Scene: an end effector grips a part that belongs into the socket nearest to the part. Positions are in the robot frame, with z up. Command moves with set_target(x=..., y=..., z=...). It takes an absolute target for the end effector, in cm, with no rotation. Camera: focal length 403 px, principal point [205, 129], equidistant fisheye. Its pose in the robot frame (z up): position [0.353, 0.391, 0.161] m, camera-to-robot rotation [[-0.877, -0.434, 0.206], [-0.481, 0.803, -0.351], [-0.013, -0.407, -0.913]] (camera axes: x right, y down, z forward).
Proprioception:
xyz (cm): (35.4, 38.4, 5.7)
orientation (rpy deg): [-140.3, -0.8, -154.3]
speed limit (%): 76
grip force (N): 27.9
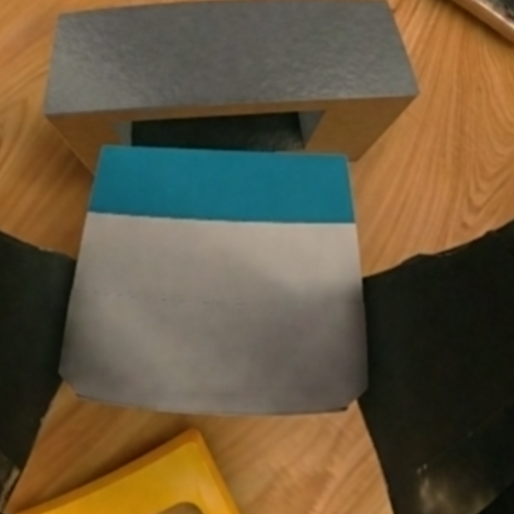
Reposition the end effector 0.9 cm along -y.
set_target(x=35.4, y=37.5, z=5.7)
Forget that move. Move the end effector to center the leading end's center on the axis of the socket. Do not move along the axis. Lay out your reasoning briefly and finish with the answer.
Now at (35.4, 38.4, 5.7)
Move by (0.0, 0.0, -1.3)
x: 35.4 + 0.0 = 35.4
y: 38.4 + 0.0 = 38.4
z: 5.7 - 1.3 = 4.4
=> set_target(x=35.4, y=38.4, z=4.4)
